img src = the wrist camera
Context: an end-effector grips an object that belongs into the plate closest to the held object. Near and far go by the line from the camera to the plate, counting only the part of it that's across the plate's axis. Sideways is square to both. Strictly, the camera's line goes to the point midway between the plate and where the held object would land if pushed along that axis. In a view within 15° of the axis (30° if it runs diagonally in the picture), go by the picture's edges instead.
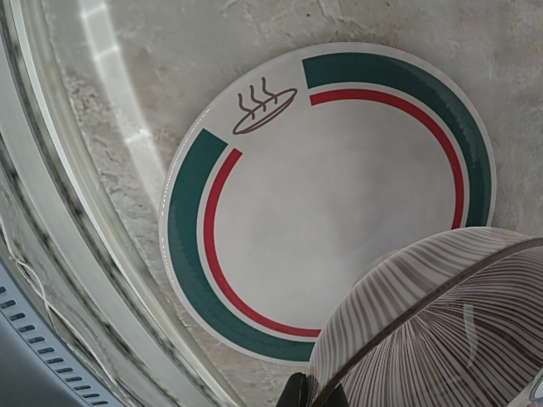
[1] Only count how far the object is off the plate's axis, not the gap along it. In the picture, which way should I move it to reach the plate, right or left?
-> left
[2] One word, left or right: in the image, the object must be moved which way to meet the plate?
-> left
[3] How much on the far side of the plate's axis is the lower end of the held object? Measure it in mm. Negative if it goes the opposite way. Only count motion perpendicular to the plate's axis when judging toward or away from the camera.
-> 20.5
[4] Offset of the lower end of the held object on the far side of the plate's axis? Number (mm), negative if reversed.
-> 20.5
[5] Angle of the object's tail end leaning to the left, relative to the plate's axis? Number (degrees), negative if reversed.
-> -1.1
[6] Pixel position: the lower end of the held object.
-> [395, 292]
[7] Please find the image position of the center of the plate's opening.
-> [354, 242]
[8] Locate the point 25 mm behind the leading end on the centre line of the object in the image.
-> [422, 328]
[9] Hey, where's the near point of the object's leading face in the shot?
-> [372, 260]
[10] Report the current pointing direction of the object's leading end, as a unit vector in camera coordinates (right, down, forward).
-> [-0.23, -0.36, 0.90]
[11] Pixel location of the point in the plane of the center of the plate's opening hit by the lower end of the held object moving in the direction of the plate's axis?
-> [376, 266]
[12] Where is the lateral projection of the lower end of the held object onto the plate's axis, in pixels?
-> [373, 268]
